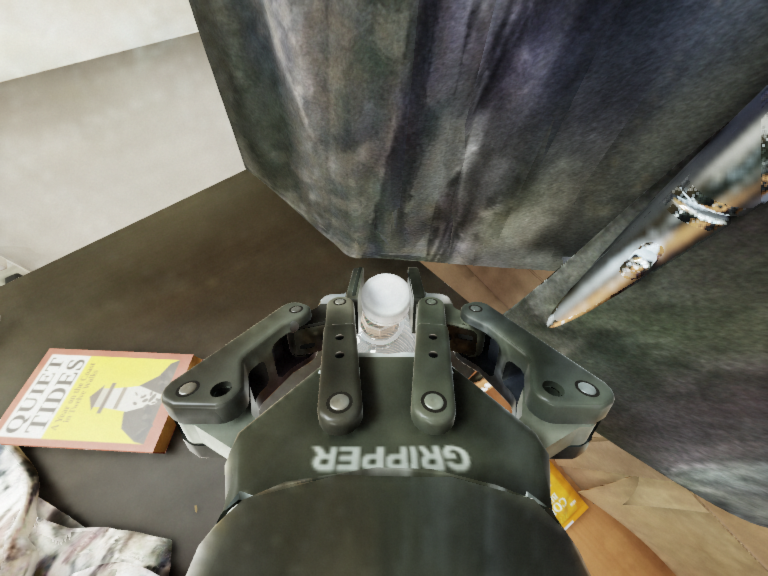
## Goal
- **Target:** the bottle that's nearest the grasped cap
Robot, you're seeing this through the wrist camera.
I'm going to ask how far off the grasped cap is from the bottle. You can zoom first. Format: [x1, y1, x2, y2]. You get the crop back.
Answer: [330, 260, 430, 360]
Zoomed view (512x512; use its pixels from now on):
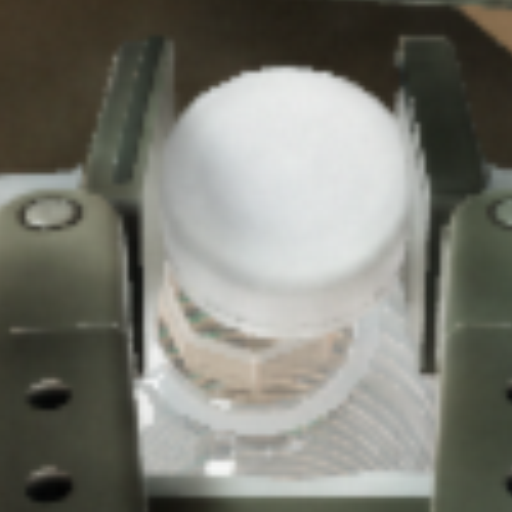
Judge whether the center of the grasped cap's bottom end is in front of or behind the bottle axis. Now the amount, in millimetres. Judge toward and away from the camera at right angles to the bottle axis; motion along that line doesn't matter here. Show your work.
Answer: Leading end at [286, 225], bottle at [251, 272]
Gap along the axis ≈ 7.9 mm
Pushed straight on, it lands at [286, 256]
Its miss has a component of 14.9 px away from the viewer
Scale that way ≈ 7.54 px/mm
Offset = 14.9 / 7.54 = 2.0 mm
Answer: Behind, 2.0 mm
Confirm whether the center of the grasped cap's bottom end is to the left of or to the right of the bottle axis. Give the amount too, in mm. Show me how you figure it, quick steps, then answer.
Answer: Leading end at [286, 225], bottle at [251, 272]
Gap along the axis ≈ 7.9 mm
Pushed straight on, it lands at [286, 256]
Its miss has a component of 36.0 px to the right
Scale that way ≈ 8.41 px/mm
Offset = 36.0 / 8.41 = 4.3 mm
Answer: Right, 4.3 mm
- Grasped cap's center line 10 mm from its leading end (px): [287, 181]
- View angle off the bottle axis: 26 degrees
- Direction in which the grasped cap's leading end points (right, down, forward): [-0.01, 0.53, 0.85]
